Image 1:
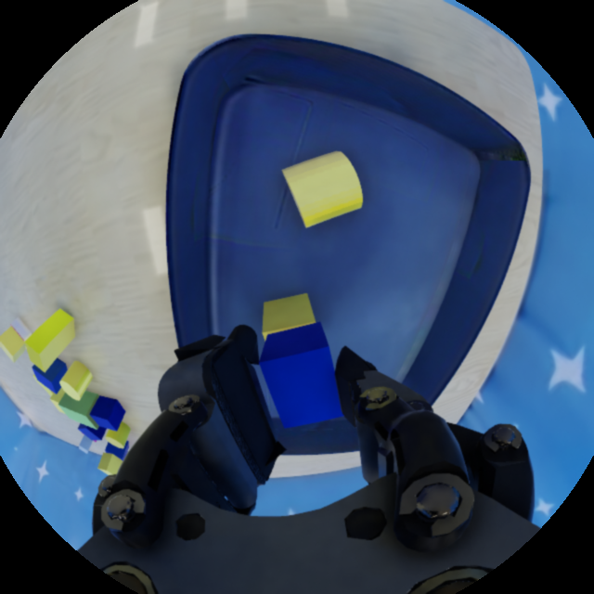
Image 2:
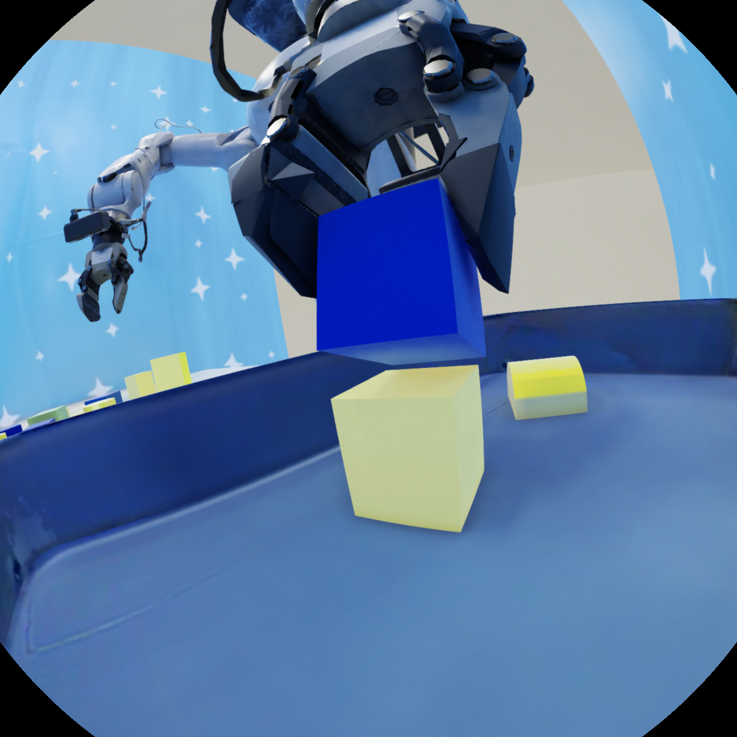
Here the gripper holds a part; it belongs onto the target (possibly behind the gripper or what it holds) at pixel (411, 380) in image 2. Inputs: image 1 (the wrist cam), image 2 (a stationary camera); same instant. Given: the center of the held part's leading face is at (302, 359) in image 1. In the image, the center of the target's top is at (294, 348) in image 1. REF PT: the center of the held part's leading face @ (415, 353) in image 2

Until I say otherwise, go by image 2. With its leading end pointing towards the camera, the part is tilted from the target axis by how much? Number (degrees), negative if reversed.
16
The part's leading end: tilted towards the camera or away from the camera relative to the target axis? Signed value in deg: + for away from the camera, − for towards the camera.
-16
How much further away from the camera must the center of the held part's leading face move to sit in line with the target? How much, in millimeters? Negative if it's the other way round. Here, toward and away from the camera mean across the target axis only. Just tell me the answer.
3.7
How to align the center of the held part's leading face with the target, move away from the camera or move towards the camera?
Away
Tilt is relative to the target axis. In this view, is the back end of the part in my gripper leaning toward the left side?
No
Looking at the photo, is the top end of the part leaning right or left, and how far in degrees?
Right, 6°
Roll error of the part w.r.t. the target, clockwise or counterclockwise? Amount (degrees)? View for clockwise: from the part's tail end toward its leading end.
Counterclockwise, 2°
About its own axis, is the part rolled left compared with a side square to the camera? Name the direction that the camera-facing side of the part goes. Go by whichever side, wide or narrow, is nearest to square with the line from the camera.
Yes
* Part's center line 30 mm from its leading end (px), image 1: (304, 392)
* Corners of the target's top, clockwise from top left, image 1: (261, 332), (316, 321), (323, 361), (276, 370)
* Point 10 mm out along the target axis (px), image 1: (296, 361)
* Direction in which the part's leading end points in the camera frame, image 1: [-0.01, -0.20, 0.98]
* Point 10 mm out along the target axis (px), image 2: (405, 338)
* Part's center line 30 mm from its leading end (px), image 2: (406, 233)
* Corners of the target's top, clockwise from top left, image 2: (329, 399), (385, 370), (479, 363), (453, 396)
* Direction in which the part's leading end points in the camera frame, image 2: [0.03, 0.99, -0.10]
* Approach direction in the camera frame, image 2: [0.16, 0.97, 0.16]
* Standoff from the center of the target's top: 6.6 mm
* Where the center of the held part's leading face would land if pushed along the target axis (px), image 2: (419, 382)
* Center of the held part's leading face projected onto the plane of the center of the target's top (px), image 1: (301, 350)
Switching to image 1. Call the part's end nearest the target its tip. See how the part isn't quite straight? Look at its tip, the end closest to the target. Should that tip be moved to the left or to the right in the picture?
Left
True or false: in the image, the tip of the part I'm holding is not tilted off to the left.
True
